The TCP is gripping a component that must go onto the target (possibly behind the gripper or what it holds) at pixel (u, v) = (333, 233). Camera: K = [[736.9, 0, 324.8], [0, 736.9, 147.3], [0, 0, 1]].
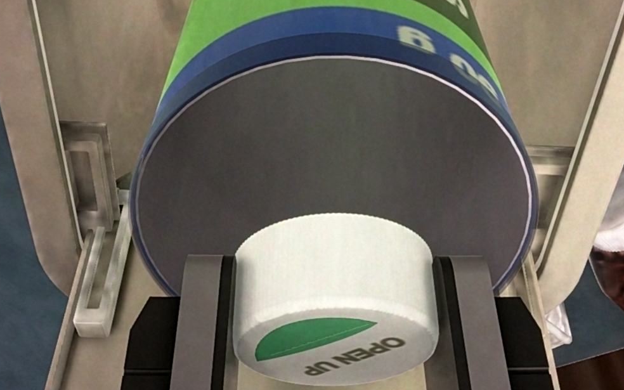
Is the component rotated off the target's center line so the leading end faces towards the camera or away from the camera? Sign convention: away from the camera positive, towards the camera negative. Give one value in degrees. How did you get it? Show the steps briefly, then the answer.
If it were straight, the component would be seen about 46° from end-on
It's seen about 61° from end-on
Its rear end leans 61 - 46 = 15° away from the camera, so its leading end points towards the camera
=> -15
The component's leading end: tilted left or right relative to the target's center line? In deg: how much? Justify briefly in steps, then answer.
Leading end at [332, 265]
10 mm back along its center line: [334, 325]
If it were straight, that would be at [333, 315]
The difference has a component of 1.0 px right
At about 6.8 px/mm, that's 1.0 / 6.8 = 0.1 mm
Its rear end leans asin(0.1 / 10) = 1° that way, so its leading end points left
=> 1 degree left
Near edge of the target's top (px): [330, 54]
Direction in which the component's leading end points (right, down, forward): [-0.02, -0.79, 0.61]
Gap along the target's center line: 7.4 mm
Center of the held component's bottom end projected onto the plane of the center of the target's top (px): [332, 232]
